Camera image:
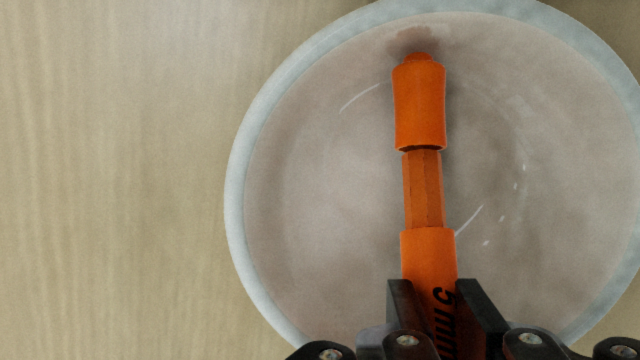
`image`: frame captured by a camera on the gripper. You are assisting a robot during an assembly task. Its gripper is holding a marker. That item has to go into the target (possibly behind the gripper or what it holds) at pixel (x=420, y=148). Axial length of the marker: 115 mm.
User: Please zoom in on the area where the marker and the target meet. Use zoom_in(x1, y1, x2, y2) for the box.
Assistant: zoom_in(350, 100, 510, 260)
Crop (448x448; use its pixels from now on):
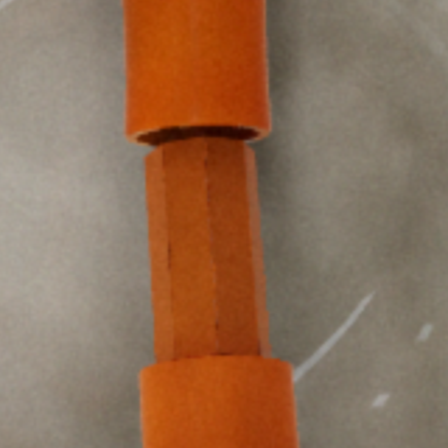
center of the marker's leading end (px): (199, 155)
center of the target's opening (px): (197, 136)
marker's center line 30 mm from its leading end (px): (215, 395)
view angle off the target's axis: 80 degrees
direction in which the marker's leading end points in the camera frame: [-0.01, -0.96, 0.29]
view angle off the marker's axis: 71 degrees
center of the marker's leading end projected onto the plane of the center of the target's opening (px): (198, 140)
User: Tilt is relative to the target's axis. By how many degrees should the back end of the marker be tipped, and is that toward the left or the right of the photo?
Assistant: 2°, toward the left.
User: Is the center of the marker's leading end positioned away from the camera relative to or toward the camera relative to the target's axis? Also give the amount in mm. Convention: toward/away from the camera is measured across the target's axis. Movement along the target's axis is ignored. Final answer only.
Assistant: away, 3 mm
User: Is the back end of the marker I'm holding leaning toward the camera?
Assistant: Yes.
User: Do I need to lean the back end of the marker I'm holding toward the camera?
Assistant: No.
